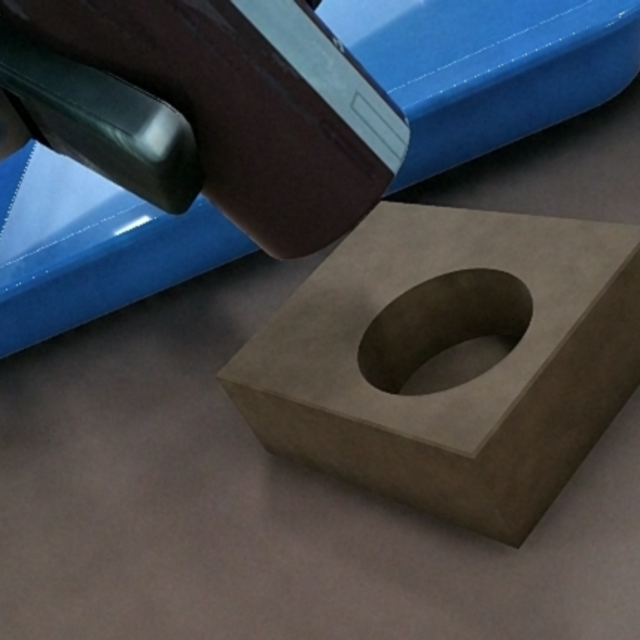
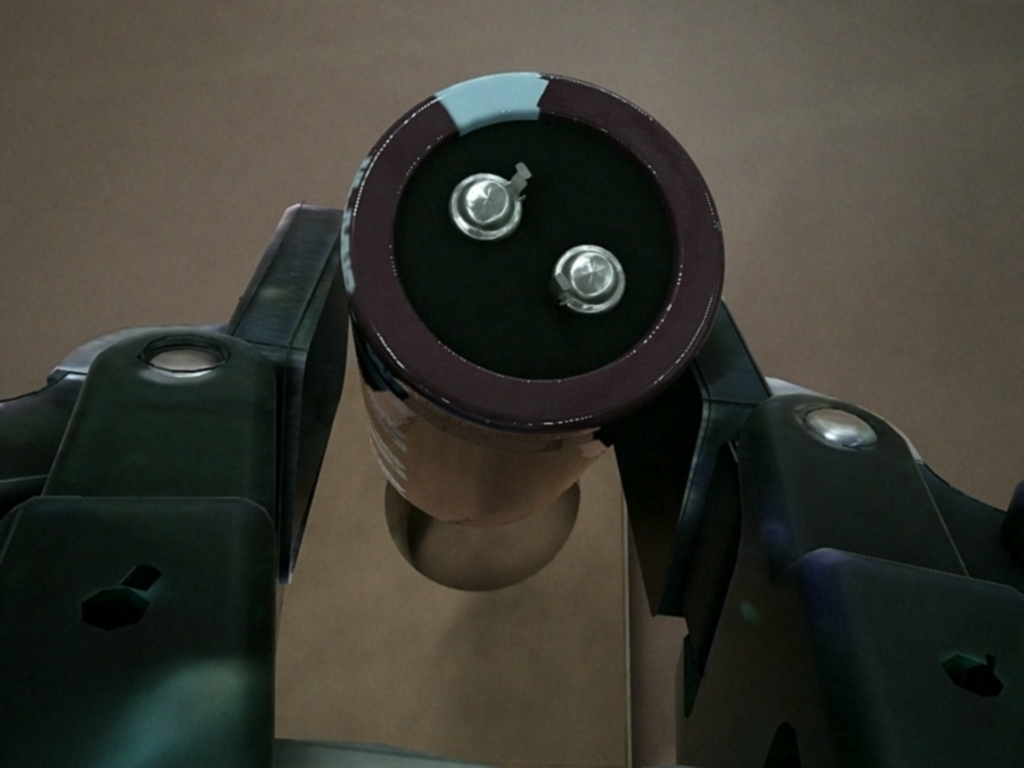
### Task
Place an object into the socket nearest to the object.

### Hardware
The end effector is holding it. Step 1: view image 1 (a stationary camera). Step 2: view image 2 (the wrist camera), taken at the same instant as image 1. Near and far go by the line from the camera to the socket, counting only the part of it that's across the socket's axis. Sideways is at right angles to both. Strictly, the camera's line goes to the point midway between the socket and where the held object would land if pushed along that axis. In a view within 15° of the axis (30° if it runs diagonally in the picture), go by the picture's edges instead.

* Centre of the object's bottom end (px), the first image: (336, 186)
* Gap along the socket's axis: 35.9 mm
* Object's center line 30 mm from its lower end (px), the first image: (199, 50)
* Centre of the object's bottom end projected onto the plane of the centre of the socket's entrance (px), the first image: (418, 349)

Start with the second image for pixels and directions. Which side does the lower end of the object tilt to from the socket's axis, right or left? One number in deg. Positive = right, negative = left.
-8

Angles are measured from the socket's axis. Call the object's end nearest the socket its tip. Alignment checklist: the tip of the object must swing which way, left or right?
right
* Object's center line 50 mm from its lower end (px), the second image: (523, 286)
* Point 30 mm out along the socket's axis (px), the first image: (379, 194)
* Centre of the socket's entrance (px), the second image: (481, 493)

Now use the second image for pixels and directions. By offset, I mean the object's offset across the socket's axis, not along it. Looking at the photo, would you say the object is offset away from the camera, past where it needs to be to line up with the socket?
No

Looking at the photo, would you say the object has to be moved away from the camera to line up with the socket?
Yes
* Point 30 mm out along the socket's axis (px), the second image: (447, 424)
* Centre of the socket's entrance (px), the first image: (442, 329)
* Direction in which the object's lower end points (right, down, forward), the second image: [-0.10, 0.26, 0.96]
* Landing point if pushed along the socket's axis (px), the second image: (515, 500)
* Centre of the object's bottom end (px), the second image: (481, 415)

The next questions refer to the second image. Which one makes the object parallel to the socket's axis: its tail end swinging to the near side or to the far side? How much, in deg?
Far side, 15 degrees

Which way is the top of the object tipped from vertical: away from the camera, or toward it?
toward

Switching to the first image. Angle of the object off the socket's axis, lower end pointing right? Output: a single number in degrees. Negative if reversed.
17

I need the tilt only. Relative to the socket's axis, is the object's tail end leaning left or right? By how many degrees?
Left, 17 degrees
